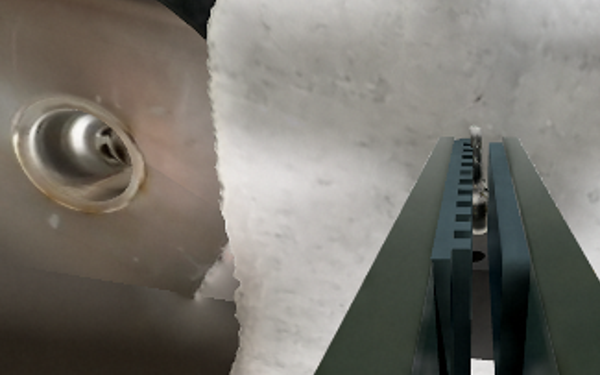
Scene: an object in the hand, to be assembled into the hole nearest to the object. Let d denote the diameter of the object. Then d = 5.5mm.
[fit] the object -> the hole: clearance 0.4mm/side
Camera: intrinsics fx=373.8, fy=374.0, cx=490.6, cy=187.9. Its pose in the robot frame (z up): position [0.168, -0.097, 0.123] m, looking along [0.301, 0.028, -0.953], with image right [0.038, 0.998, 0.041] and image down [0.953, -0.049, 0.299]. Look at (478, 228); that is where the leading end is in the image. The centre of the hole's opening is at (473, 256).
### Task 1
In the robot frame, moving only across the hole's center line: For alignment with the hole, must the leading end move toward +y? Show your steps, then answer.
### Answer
Move to the right ≈ -1.6 mm, along [0.00, 1.00, -0.02]
Move further from the camera ≈ 7.0 mm, along [0.00, -0.02, -1.00]
y: -1.6 × 1.0 + 7.0 × -0.02 = -1.7 mm
Answer: no
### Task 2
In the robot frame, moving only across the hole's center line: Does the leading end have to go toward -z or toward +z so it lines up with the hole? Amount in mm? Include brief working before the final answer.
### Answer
Move to the right ≈ -1.6 mm, along [0.00, 1.00, -0.02]
Move further from the camera ≈ 7.0 mm, along [0.00, -0.02, -1.00]
z: -1.6 × -0.02 + 7.0 × -1.0 = -7.0 mm
Answer: -z, 7.0 mm
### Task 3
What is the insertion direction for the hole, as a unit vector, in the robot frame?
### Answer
[1.00, 0.00, 0.00]
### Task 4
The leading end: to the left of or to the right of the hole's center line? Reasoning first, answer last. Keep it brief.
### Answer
Leading end at (478, 228), hole at (473, 256)
Gap along the axis ≈ 10.9 mm
Pushed straight in, it lands at (480, 269)
Its miss has a component of 6.4 px to the right
Scale that way ≈ 3.95 px/mm
Offset = 6.4 / 3.95 = 1.6 mm
Answer: right
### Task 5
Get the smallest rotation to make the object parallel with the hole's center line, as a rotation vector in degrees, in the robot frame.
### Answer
[0, -20, 1]
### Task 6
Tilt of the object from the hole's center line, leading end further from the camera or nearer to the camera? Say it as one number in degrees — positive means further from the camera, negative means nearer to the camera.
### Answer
20
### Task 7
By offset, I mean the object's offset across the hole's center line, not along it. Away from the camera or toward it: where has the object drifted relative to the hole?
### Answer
Toward it
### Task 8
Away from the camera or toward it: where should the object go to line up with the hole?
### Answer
Away from it
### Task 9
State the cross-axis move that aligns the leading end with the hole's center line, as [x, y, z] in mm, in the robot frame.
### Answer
[0.0, -1.8, -6.9]
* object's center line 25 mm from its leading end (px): (475, 134)
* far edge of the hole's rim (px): (472, 250)
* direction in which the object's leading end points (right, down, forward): [0.00, 0.79, 0.61]
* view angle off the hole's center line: 62°
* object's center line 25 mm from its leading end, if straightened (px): (472, 121)
